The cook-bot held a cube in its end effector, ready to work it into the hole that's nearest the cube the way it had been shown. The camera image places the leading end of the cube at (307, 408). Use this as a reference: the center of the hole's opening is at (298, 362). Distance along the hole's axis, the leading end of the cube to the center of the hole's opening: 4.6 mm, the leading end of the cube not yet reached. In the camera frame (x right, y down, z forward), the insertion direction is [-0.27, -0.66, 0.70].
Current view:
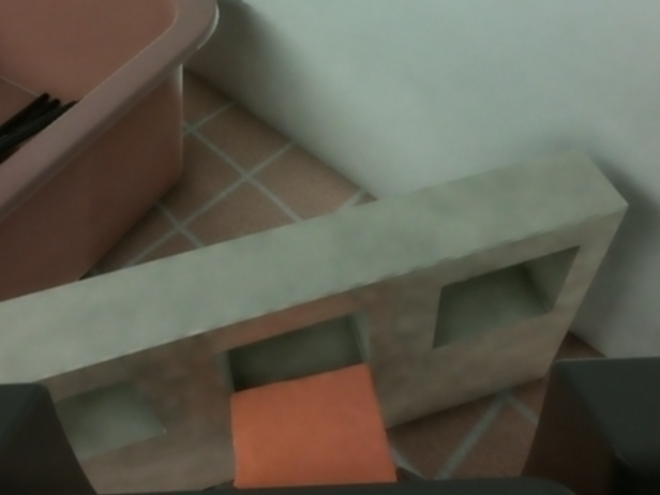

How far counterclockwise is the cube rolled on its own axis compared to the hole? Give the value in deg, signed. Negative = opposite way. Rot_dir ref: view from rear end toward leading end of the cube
1

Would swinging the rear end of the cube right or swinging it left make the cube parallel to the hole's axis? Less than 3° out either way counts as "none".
right

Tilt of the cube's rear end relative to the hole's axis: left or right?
left

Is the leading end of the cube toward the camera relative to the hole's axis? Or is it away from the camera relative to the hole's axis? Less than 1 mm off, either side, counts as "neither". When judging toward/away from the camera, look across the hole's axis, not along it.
away

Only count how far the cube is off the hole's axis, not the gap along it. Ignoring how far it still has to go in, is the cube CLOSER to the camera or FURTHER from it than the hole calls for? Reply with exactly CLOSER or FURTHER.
FURTHER

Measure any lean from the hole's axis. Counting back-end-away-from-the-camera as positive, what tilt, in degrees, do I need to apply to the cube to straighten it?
8 degrees

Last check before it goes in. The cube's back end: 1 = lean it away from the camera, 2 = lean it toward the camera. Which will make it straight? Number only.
1
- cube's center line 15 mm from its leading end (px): (317, 470)
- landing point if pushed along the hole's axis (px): (303, 390)
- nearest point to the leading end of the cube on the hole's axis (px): (303, 381)
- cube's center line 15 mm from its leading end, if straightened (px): (323, 472)
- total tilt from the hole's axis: 10°
